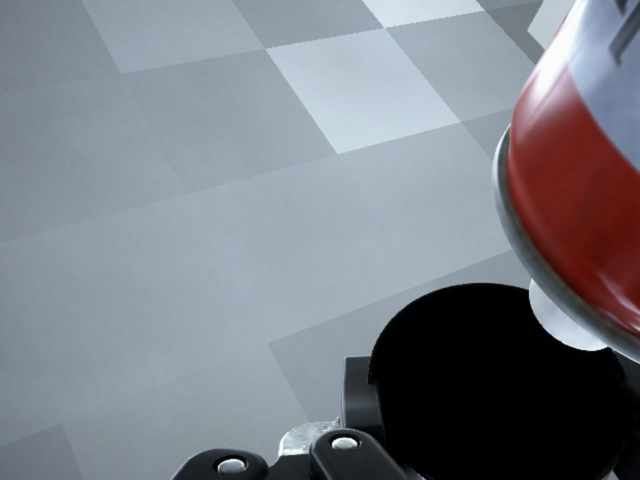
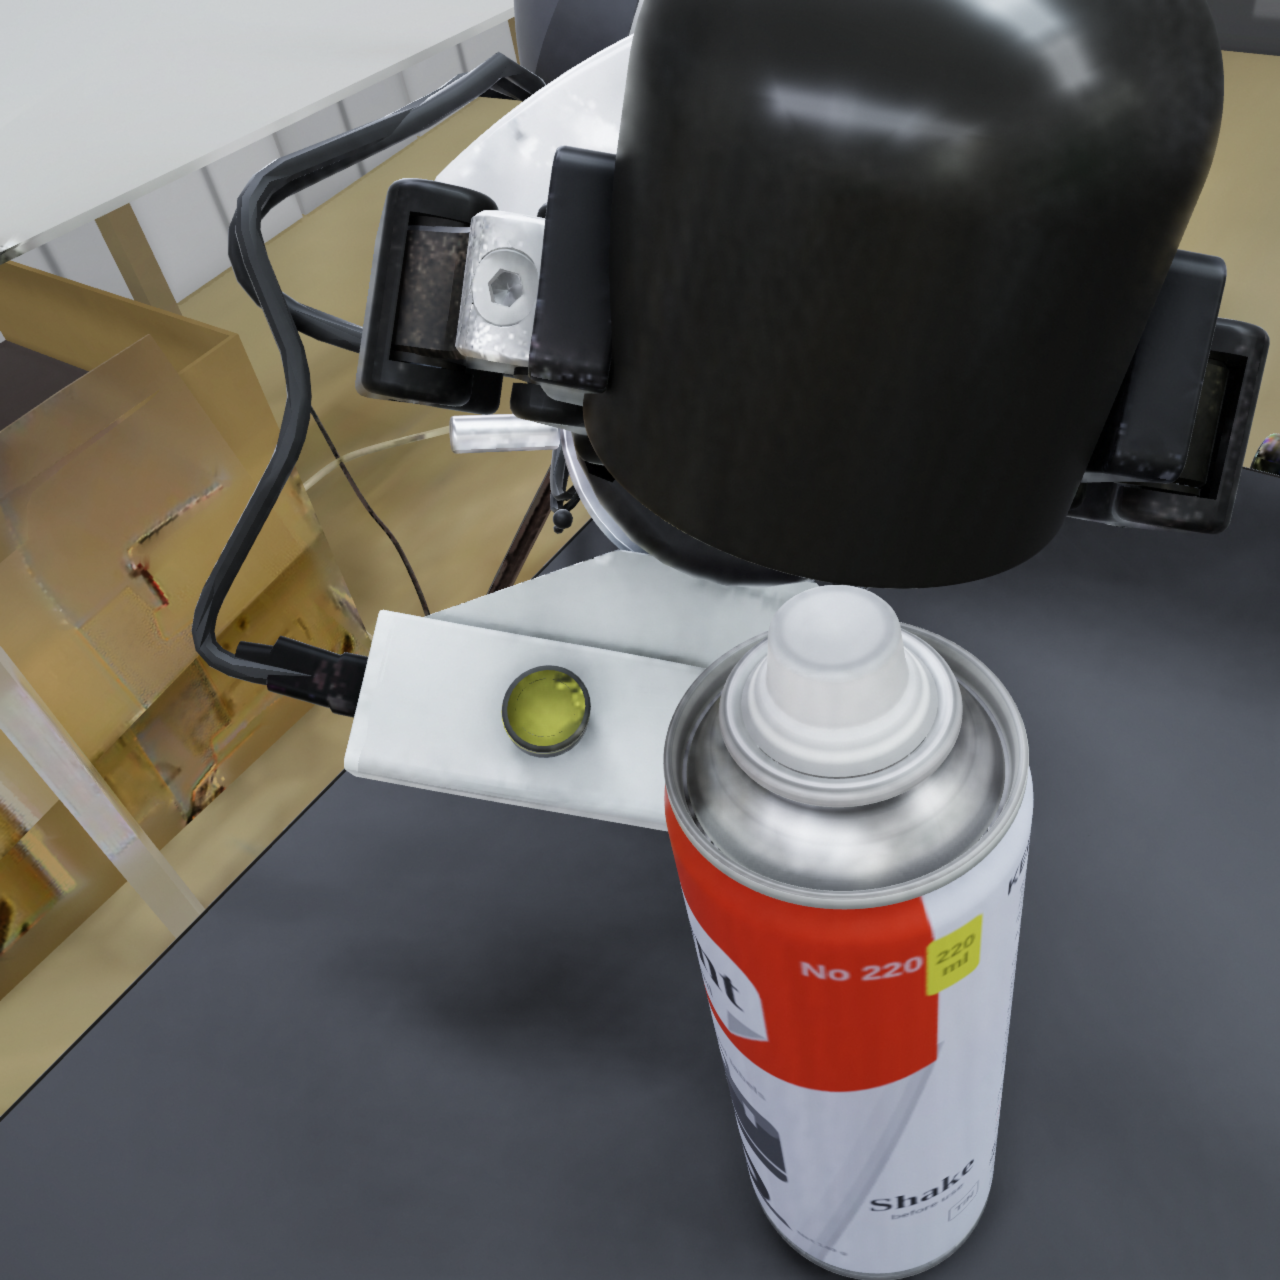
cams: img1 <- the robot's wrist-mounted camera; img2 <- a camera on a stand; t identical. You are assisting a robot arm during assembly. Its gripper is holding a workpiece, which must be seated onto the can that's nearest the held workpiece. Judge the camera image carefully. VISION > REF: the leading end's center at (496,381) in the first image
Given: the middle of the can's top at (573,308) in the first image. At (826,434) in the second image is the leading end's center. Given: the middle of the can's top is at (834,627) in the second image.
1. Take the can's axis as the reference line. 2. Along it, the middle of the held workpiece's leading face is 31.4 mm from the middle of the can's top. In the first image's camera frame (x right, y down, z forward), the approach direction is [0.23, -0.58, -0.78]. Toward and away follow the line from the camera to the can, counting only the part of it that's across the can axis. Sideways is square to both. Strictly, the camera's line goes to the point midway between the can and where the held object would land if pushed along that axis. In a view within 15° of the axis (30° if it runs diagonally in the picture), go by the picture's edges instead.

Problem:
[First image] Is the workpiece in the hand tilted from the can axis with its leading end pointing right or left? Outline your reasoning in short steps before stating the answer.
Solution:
Leading end at (496,381)
30 mm back along its center line: (479,450)
If it were straight, that would be at (443,435)
The difference has a component of 36.5 px right
At about 4.48 px/mm, that's 36.5 / 4.48 = 8.1 mm
Its back end leans asin(8.1 / 30) = 16° that way, so its leading end points left
Answer: left
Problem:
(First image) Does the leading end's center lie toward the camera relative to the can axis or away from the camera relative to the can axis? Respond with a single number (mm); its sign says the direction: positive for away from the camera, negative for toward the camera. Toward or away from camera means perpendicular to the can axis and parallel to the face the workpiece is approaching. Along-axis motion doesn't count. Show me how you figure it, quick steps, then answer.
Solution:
The first image: leading end at (496,381), can at (573,308)
The second image: leading end at (826,434), can at (834,627)
Let g be the gap along the axis, d the offset away from the first image's camera, and s the offset to the right in the first image
s ≈ -0.7 mm
In the first image it looks 21.1 mm out along the axis: 0.71 g - 0.71 d = 21.1
In the second image it looks 0.5 mm across the axis (right is positive): 0.68 d + 0.73 s = 0.5
Solving: g = 31.2 mm, d = 1.5 mm
Answer: +1.5
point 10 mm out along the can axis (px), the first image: (545,336)
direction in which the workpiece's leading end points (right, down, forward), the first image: [-0.05, -0.69, -0.73]
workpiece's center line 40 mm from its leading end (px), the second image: (930,44)
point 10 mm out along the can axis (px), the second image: (830,569)
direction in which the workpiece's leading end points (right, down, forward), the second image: [-0.13, 0.75, 0.65]
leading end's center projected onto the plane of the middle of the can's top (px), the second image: (838,635)
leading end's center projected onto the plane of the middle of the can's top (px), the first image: (574,301)
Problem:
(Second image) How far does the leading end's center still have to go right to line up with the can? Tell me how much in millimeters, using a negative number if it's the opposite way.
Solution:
-0.5
